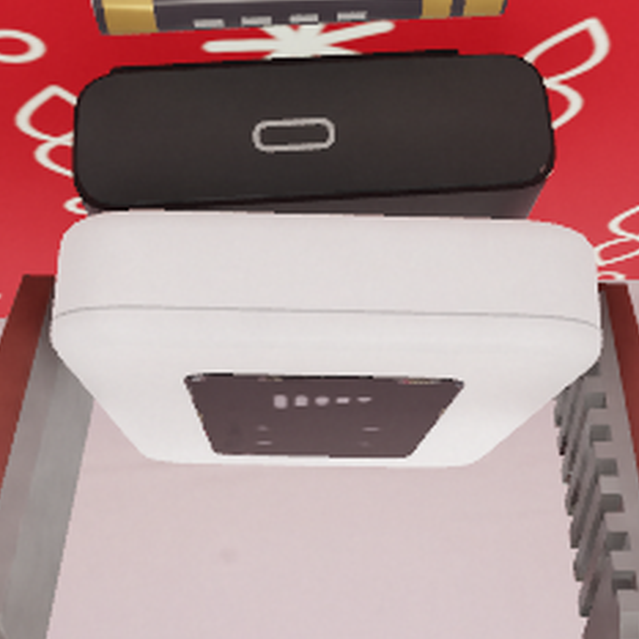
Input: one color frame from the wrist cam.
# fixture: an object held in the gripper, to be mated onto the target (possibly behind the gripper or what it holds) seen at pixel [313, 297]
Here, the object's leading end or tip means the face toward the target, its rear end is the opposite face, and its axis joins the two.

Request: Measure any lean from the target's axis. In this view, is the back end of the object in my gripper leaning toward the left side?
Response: Yes
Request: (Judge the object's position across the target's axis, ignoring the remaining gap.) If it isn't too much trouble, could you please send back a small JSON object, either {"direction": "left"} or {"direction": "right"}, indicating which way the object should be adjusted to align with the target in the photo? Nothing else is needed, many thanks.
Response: {"direction": "left"}
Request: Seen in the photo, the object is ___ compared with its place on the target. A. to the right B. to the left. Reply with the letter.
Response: A
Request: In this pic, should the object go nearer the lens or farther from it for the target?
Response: Farther
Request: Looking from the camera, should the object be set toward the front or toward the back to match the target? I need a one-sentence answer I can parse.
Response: It should be set toward the back.
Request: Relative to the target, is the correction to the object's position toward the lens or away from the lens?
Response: Away from the lens
